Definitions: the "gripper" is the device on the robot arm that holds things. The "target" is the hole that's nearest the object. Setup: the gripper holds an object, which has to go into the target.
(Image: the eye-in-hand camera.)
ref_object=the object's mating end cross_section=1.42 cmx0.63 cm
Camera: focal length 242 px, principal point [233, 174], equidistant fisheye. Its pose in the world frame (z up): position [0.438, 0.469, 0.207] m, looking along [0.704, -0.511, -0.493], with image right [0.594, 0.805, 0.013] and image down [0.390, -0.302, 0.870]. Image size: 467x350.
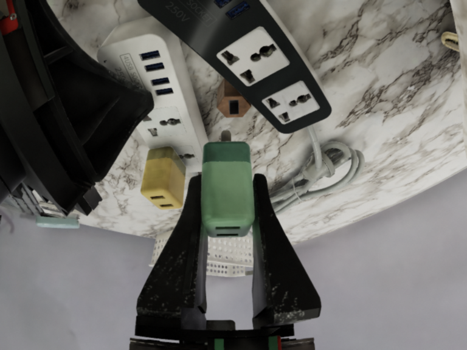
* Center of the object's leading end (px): [225, 136]
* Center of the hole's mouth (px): [233, 107]
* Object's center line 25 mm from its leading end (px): [226, 170]
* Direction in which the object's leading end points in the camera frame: [-0.03, -0.90, 0.43]
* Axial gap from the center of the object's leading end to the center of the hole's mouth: 36.3 mm
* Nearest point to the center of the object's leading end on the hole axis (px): [234, 144]
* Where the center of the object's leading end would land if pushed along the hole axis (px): [226, 98]
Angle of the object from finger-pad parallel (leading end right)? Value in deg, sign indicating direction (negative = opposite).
0
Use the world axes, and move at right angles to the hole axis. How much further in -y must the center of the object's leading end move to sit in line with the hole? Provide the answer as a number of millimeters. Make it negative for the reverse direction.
0.8
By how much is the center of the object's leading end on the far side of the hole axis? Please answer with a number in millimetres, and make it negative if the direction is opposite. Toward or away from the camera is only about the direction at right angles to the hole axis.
-9.2
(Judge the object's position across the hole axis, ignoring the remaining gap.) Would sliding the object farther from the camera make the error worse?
No
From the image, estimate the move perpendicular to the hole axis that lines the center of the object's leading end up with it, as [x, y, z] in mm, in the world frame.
[10.8, -0.8, 0.0]
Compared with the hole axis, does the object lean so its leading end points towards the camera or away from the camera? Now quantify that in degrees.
4 degrees towards
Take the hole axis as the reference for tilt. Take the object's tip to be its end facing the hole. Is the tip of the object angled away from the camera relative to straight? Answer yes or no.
no
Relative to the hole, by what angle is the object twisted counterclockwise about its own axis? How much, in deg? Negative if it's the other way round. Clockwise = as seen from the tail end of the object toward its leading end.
-4
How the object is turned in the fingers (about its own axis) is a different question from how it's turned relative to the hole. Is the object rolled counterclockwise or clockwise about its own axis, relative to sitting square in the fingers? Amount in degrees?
1 degree clockwise
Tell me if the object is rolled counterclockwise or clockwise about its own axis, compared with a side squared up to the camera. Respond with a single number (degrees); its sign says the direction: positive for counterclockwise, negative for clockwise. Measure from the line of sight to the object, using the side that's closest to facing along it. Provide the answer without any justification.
-1
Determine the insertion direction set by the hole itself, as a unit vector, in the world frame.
[0.00, 0.00, -1.00]
